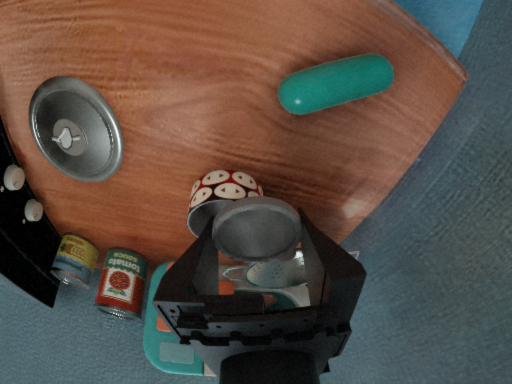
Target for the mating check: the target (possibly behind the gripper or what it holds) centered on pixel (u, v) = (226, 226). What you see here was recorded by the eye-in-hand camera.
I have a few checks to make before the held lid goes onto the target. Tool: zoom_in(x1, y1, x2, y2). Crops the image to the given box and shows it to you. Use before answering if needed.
zoom_in(110, 120, 360, 370)
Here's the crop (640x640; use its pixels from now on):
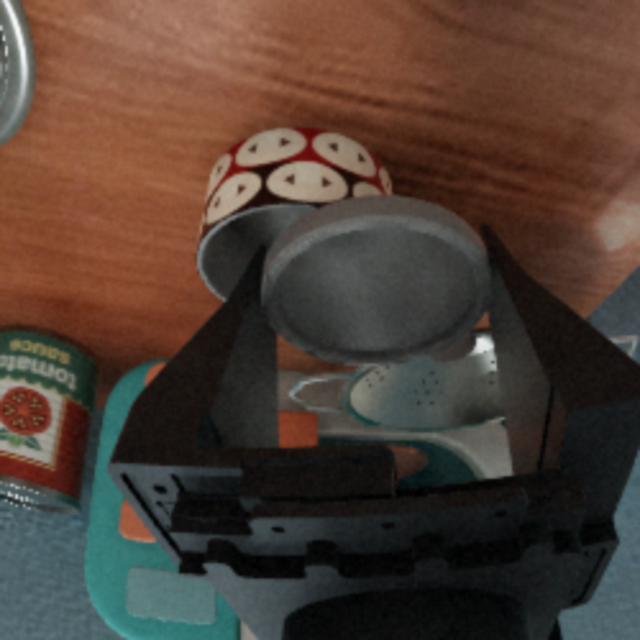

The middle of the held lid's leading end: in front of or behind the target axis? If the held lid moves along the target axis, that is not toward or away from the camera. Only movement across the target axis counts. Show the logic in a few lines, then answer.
Leading end at [376, 280], target at [297, 271]
Gap along the axis ≈ 5.9 mm
Pushed straight on, it lands at [375, 264]
Its miss has a component of 5.5 px toward the viewer
Scale that way ≈ 1.9 px/mm
Offset = 5.5 / 1.9 = 2.9 mm
Final answer: In front

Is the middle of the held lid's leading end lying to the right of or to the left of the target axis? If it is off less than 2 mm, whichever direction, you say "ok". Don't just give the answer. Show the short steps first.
Leading end at [376, 280], target at [297, 271]
Gap along the axis ≈ 5.9 mm
Pushed straight on, it lands at [375, 264]
Its miss has a component of 77.9 px to the right
Scale that way ≈ 3.3 px/mm
Offset = 77.9 / 3.3 = 23.6 mm
Final answer: Right

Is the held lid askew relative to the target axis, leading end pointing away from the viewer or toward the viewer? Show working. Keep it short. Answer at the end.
If it were straight, the held lid would be seen about 56° from end-on
It's seen about 49° from end-on
Its back end leans 56 - 49 = 7° toward the viewer, so its leading end points away from the viewer
Final answer: Away
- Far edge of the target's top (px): [304, 323]
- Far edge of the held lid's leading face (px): [373, 345]
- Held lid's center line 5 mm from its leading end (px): [377, 293]
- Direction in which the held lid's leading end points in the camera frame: [-0.05, -0.63, 0.78]
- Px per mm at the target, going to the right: 3.3
